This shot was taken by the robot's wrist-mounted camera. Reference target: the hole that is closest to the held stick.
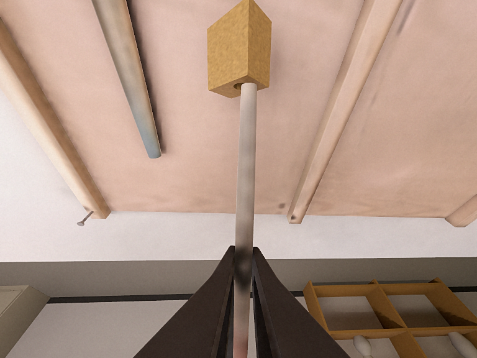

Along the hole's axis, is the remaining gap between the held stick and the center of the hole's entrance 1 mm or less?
No
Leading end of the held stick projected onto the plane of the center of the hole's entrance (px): (249, 79)
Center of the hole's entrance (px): (242, 86)
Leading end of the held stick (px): (249, 85)
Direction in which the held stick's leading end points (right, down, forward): [0.02, -0.98, -0.18]

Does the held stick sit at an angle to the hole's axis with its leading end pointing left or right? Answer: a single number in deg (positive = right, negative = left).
1

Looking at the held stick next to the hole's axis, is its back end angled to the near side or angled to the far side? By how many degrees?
Far side, 1°

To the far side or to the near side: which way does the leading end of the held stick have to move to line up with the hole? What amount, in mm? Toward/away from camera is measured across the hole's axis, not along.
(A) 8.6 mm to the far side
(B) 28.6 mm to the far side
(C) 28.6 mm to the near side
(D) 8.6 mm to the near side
A

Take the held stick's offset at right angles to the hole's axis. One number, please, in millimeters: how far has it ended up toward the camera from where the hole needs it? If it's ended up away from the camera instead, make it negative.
+8.6 mm
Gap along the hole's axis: 3.0 mm
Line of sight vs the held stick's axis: 70°

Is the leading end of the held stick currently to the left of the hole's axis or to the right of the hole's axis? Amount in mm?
Right, 3.7 mm

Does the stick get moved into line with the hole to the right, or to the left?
left
